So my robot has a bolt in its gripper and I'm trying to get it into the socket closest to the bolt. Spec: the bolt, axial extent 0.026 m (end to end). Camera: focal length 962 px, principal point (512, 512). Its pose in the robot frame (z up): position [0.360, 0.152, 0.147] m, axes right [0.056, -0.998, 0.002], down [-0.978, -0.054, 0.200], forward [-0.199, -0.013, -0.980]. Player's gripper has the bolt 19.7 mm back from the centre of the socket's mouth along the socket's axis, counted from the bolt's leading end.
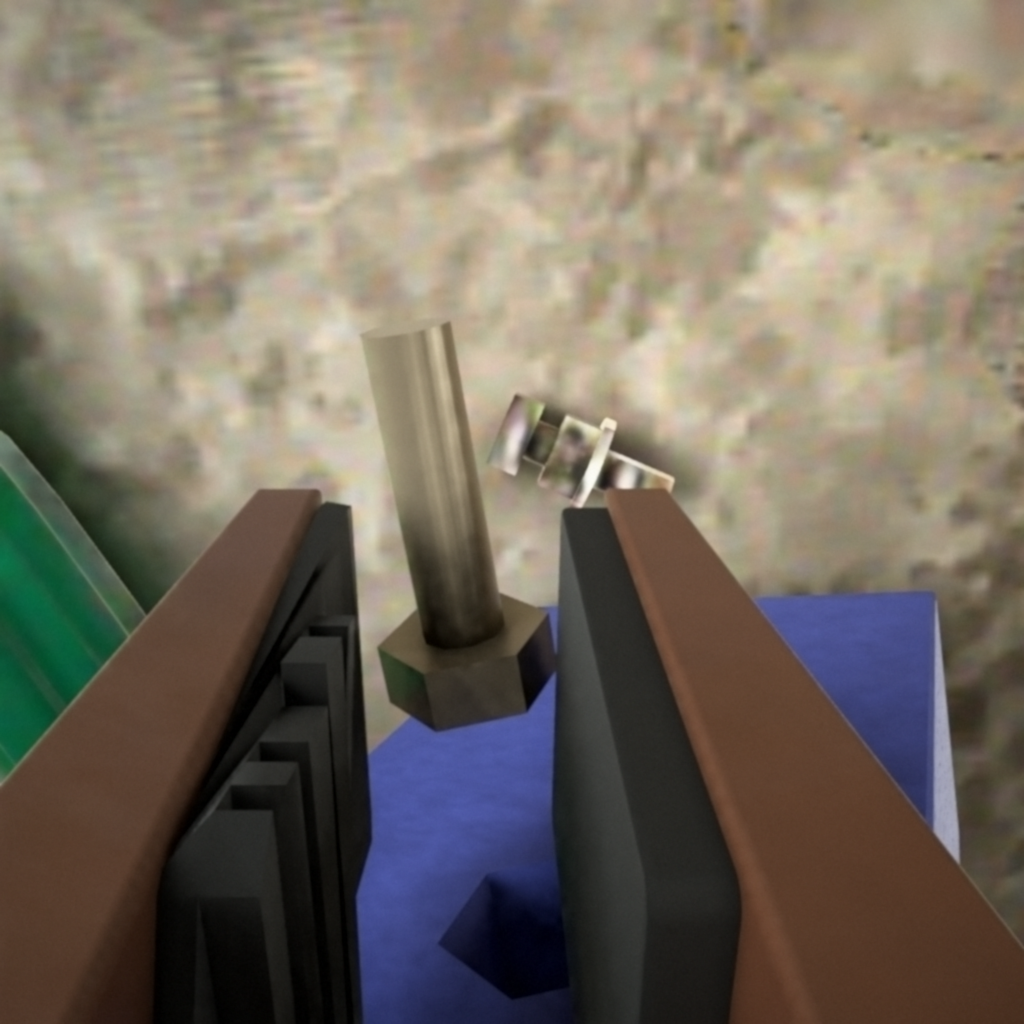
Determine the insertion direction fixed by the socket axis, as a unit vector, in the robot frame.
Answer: [-0.97, -0.23, 0.00]
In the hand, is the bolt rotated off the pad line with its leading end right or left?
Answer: Right
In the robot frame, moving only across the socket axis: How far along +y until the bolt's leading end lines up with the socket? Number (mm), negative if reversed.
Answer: -2.7
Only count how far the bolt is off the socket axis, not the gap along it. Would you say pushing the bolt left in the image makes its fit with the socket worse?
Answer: Yes
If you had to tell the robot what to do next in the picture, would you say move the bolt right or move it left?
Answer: I'd say move it right.
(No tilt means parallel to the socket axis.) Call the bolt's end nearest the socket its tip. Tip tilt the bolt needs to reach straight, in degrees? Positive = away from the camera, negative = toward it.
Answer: -7.8°
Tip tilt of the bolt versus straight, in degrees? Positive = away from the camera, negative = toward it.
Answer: +7.8°
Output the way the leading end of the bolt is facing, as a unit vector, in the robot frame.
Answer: [-0.97, -0.21, -0.13]
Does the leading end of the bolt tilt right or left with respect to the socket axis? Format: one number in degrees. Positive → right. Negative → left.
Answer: -0.4
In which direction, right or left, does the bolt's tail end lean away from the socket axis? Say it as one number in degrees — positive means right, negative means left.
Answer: 0.4
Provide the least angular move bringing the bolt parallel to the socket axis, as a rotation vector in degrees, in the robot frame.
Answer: [-2, 7, 1]
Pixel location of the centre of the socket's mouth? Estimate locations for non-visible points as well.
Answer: (558, 916)
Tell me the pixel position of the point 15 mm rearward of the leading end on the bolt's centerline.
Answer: (436, 490)
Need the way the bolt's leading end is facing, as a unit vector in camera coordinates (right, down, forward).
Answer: [0.16, 0.93, 0.33]
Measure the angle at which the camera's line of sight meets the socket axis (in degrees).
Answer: 55.8
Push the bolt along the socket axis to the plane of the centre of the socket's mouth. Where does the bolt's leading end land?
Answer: (522, 923)
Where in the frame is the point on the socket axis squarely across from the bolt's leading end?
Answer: (512, 677)
